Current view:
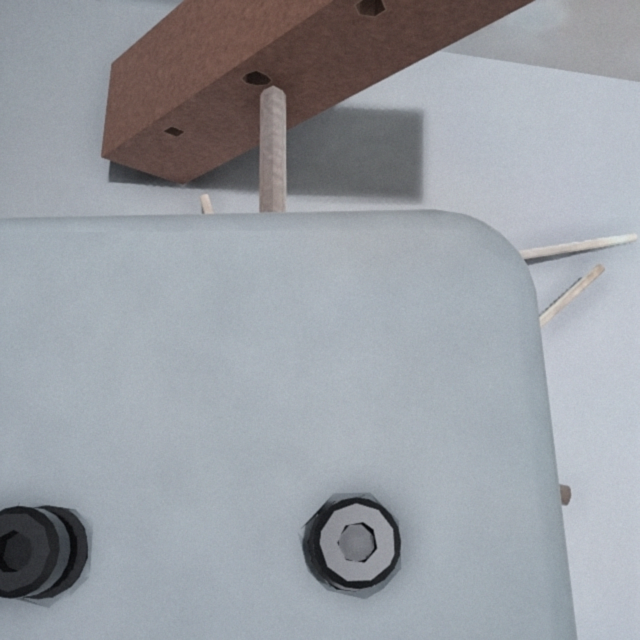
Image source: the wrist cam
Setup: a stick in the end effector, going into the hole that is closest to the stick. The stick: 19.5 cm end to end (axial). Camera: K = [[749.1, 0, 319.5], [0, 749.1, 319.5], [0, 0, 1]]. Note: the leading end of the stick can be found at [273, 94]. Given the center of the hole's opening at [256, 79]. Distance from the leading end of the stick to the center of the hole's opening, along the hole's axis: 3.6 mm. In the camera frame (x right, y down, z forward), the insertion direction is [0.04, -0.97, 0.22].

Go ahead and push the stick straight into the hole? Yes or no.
No. Tilt the stick's back end 3° to the left and 9° away from the viewer, pivoting on its leading end. Move the stick 5 mm to the left and 1 mm toward the viewer. Then slide it straight in.

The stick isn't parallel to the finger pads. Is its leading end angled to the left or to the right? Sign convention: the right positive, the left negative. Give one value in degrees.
-1
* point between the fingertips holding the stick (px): [273, 575]
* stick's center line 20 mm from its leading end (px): [273, 155]
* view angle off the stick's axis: 52°
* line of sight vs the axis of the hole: 60°
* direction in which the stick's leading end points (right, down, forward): [-0.02, -0.93, 0.36]
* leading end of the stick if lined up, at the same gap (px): [255, 91]
